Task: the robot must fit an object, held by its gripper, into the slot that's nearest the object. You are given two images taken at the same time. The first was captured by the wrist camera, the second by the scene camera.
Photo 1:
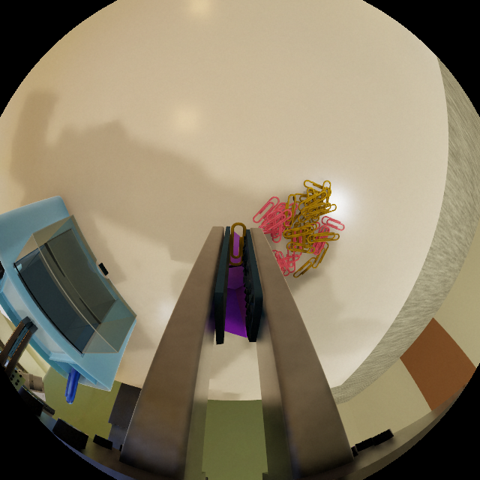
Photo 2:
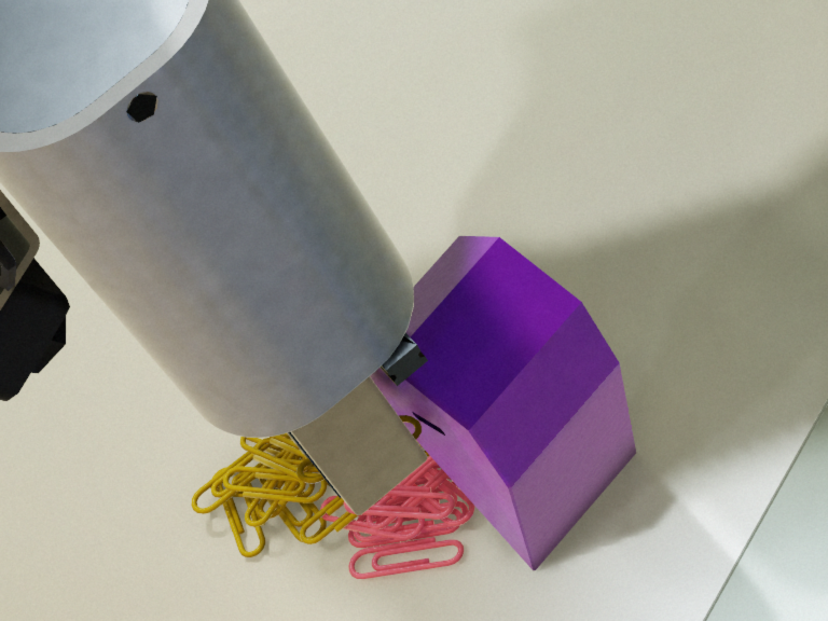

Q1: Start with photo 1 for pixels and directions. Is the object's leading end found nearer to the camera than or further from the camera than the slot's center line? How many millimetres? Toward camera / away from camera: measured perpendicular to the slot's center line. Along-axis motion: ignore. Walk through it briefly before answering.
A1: Photo 1: leading end at x=235, y=265, slot at x=234, y=265
Photo 2: leading end at x=419, y=421, slot at x=428, y=423
Let g be the gap along the axis, d the offset away from photo 1's camera, and s the offset to the right in photo 1
s ≈ 0.5 mm
In photo 1 it looks 0.1 mm out along the axis: 0.87 g + 0.49 d = 0.1
In photo 2 it looks -1.8 mm across the axis (right is positive): 0.72 d - 0.69 s = -1.8
Solving: g = 1.3 mm, d = -2.0 mm
Answer: Nearer, 2.0 mm
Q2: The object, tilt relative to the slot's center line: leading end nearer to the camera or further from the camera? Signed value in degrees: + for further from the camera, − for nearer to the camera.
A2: 21
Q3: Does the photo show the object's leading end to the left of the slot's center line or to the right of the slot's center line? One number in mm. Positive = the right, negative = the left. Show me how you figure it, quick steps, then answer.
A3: Leading end at x=235, y=265, slot at x=234, y=265
Gap along the axis ≈ 1.3 mm
Pushed straight in, it lands at x=235, y=267
Its miss has a component of 0.9 px to the right
Scale that way ≈ 1.78 px/mm
Offset = 0.9 / 1.78 = 0.5 mm
Answer: 0.5
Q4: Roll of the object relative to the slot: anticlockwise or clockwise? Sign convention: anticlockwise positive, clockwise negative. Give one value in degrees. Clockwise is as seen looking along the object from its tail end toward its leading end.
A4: -5
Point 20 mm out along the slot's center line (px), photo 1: x=227, y=233
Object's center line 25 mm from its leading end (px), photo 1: x=237, y=230
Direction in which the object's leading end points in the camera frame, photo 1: [-0.05, 0.75, 0.66]
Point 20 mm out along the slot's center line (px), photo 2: x=367, y=492
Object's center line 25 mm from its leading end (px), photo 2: x=318, y=470
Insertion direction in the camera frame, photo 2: [0.65, -0.73, 0.23]
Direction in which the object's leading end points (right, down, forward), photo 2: [0.85, -0.40, 0.33]
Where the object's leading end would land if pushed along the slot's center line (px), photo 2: x=423, y=417
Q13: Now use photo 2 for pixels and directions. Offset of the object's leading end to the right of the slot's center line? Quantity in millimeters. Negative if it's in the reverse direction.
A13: -1.8
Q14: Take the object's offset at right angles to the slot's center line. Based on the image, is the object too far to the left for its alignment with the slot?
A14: Yes
